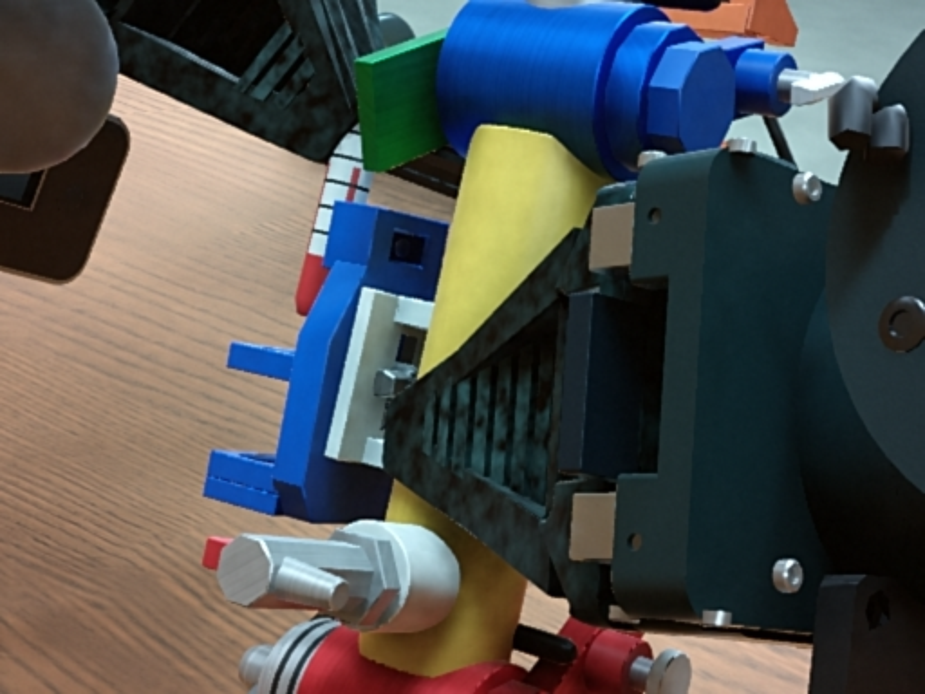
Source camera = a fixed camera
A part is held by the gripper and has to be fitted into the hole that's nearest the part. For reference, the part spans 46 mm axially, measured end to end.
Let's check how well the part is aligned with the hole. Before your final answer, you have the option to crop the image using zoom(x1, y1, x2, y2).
zoom(130, 140, 440, 450)
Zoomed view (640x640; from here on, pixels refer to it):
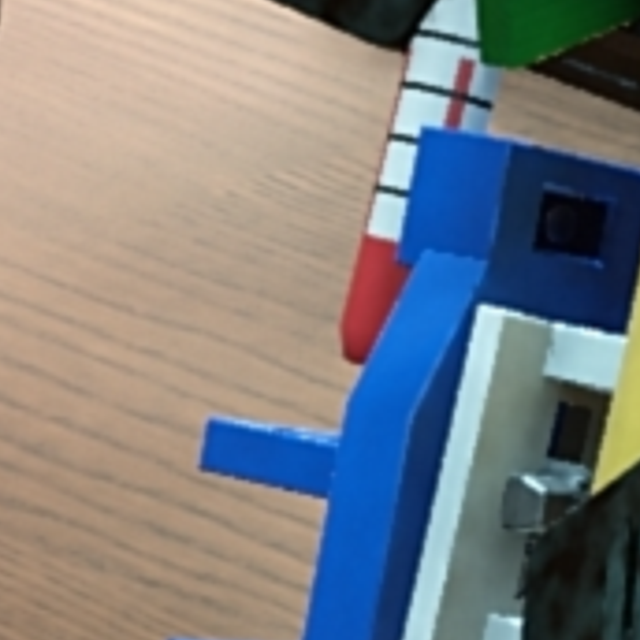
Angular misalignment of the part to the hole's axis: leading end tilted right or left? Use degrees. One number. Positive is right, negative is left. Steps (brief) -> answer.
Leading end at (377, 369)
30 mm back along its center line: (455, 59)
If it were straight, that would be at (440, 55)
The difference has a component of 15.6 px right
At about 10.71 px/mm, that's 15.6 / 10.71 = 1.5 mm
Its rear end leans asin(1.5 / 30) = 3° that way, so its leading end points left
Answer: -3
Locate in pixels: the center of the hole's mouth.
(322, 438)
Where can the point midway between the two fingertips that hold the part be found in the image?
(474, 15)
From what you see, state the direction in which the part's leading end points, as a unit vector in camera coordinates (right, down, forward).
[-0.24, 0.97, -0.02]
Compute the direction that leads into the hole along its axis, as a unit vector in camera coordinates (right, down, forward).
[-0.20, 0.98, 0.02]
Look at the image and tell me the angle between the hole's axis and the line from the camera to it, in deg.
88°
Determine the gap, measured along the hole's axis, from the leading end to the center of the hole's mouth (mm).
7.2 mm
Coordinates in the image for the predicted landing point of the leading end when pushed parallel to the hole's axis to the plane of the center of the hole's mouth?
(362, 444)
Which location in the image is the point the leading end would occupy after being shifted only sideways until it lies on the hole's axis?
(337, 362)
